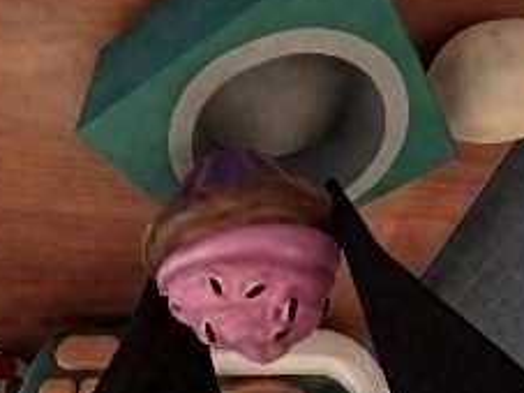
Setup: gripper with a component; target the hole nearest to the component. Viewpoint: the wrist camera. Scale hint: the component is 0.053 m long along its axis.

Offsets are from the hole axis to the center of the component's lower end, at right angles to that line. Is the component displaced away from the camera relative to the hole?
Yes
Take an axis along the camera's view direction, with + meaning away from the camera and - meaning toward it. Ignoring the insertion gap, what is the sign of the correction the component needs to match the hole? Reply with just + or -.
-
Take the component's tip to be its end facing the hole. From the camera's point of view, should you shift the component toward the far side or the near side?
The near side
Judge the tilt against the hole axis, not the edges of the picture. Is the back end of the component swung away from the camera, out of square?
Yes
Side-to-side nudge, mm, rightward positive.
18 mm
